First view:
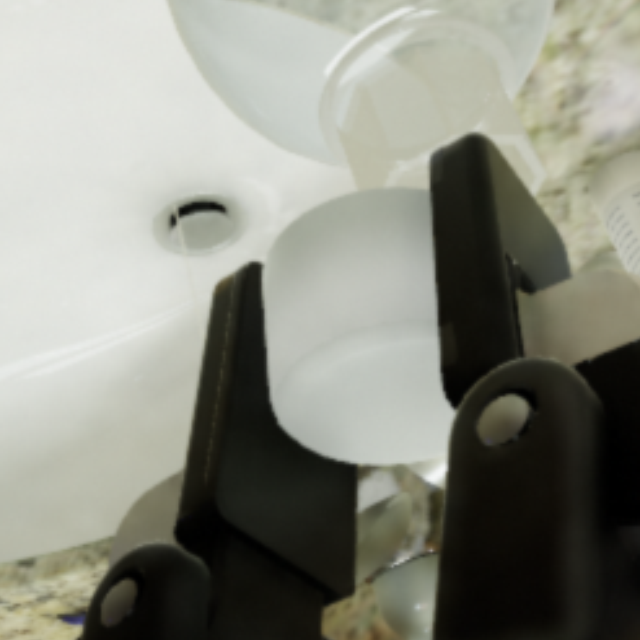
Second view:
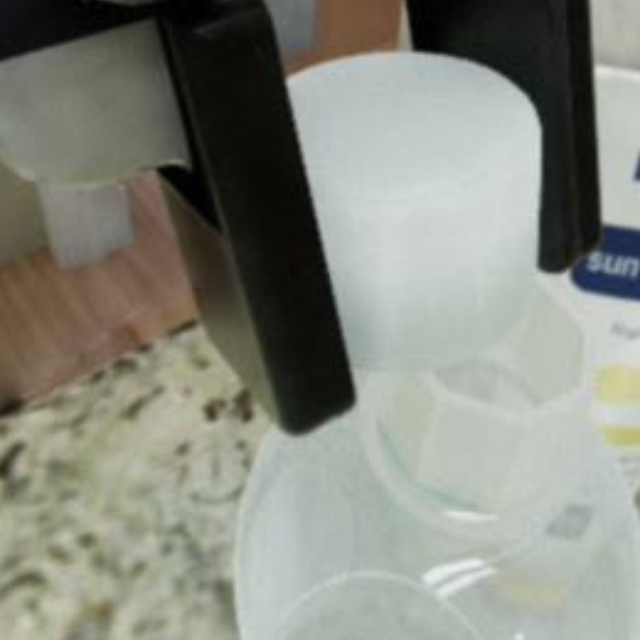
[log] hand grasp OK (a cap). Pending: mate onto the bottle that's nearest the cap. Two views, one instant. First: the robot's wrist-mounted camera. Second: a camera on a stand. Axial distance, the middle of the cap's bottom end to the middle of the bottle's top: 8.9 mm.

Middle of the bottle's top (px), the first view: (459, 199)
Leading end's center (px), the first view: (384, 272)
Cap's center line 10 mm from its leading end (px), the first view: (393, 339)
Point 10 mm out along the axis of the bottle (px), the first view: (483, 260)
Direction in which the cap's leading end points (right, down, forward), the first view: [-0.14, -0.78, 0.61]
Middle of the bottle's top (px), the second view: (495, 330)
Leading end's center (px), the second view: (394, 264)
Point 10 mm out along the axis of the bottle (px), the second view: (512, 267)
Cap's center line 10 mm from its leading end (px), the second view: (389, 187)
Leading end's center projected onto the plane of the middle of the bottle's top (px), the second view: (386, 320)
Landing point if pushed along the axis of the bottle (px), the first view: (365, 217)

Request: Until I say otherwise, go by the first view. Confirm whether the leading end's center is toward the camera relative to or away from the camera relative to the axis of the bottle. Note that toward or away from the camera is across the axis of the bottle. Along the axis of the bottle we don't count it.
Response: Toward

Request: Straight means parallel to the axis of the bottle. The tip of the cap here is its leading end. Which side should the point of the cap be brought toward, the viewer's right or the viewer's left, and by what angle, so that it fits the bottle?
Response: The viewer's left, 7°

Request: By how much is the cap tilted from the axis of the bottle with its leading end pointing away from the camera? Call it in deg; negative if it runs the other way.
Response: 6

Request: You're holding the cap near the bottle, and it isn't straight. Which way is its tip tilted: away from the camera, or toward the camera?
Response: away

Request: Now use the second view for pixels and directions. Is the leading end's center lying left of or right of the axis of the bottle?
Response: Left

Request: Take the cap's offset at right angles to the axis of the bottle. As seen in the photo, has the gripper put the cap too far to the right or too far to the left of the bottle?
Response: It has put it too far to the left.
